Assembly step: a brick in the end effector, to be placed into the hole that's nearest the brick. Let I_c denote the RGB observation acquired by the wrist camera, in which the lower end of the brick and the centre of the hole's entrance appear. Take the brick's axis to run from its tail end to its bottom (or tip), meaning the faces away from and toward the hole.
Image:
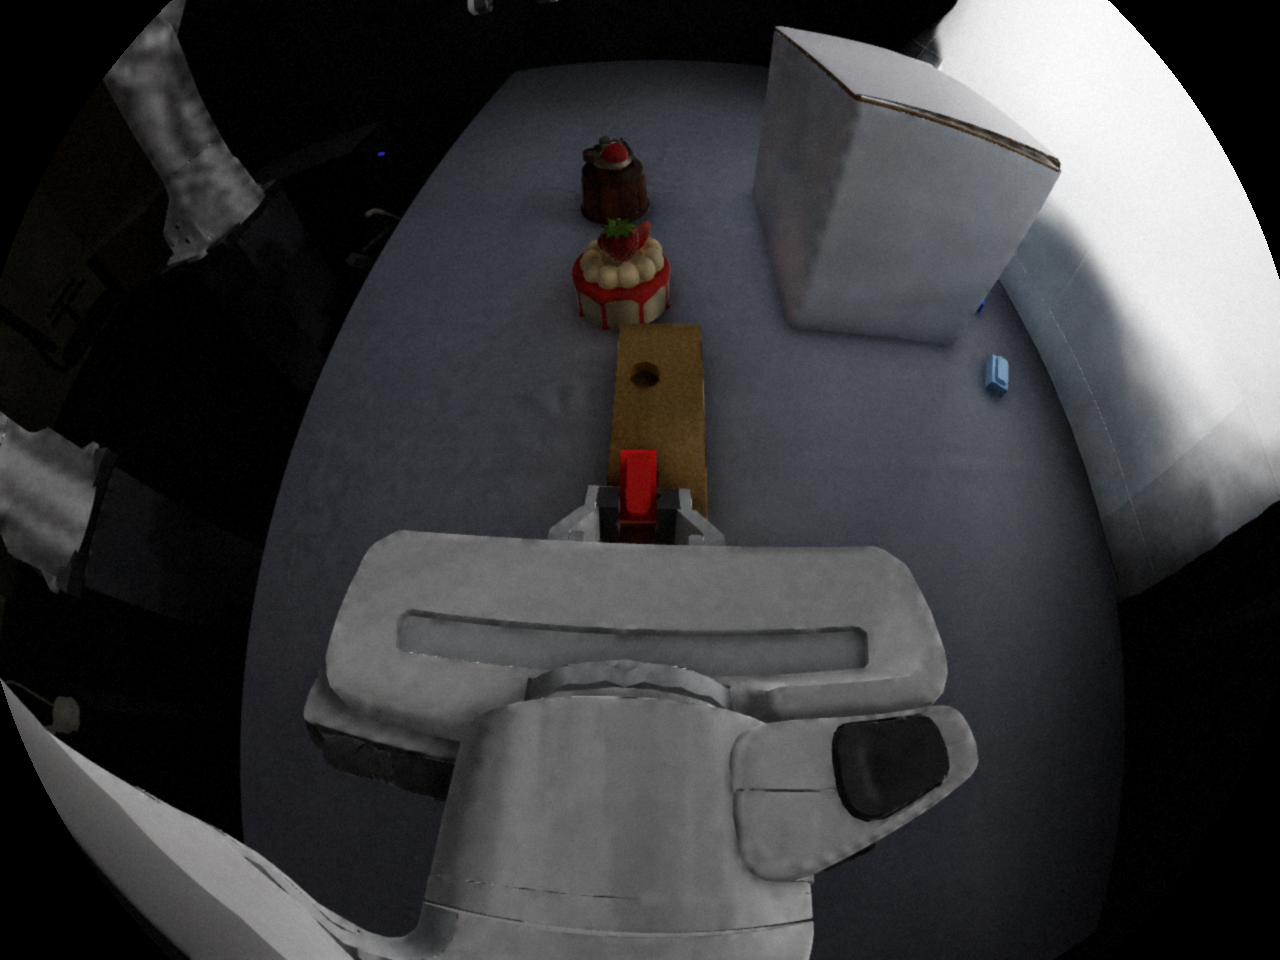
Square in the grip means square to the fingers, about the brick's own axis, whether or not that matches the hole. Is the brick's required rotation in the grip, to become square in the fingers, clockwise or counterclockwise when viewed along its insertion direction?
Clockwise
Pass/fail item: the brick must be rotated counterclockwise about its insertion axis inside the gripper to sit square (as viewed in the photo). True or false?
False
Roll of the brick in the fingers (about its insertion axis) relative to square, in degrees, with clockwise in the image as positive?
-2°
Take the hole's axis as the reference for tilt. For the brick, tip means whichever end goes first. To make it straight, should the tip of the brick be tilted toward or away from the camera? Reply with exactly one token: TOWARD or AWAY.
TOWARD
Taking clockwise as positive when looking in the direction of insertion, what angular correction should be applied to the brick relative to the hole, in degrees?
2°
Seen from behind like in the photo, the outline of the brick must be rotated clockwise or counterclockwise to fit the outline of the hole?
clockwise
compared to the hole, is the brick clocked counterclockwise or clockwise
counterclockwise
